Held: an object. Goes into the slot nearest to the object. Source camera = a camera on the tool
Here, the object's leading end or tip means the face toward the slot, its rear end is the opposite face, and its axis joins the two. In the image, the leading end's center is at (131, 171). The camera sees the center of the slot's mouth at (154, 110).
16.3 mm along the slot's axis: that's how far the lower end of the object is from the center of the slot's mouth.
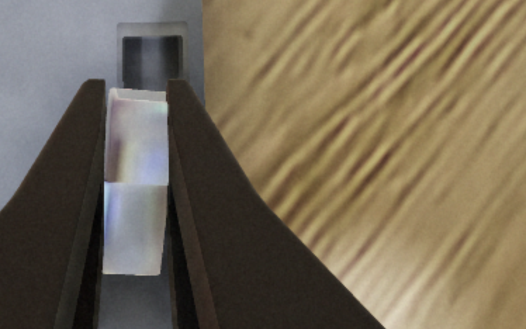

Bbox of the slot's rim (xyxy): [122, 35, 186, 189]
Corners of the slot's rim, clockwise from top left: (122, 36), (182, 35), (186, 187), (124, 189)
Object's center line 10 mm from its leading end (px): (138, 196)
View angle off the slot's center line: 7.8 degrees
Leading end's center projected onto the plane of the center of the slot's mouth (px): (125, 154)

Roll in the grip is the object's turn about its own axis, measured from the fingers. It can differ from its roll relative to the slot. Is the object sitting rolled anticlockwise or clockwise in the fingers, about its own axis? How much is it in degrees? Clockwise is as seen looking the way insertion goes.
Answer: Clockwise, 6.2 degrees

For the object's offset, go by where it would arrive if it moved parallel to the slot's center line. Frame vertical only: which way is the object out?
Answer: Toward the bottom

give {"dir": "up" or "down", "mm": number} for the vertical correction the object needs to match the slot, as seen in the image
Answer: {"dir": "up", "mm": 7.7}

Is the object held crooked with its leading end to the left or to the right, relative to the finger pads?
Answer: Left

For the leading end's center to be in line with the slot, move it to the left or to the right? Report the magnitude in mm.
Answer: Right, 5.2 mm

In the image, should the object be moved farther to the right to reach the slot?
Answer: Yes

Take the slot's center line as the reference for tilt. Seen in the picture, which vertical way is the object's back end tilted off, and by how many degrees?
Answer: Down, 9.9°

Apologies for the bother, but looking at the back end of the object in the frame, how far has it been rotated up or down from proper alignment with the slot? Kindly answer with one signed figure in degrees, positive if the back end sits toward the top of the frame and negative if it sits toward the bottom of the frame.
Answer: -9.9°

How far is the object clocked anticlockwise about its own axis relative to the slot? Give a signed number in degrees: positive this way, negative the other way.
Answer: -6.4

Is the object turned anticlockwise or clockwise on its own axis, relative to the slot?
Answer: Clockwise
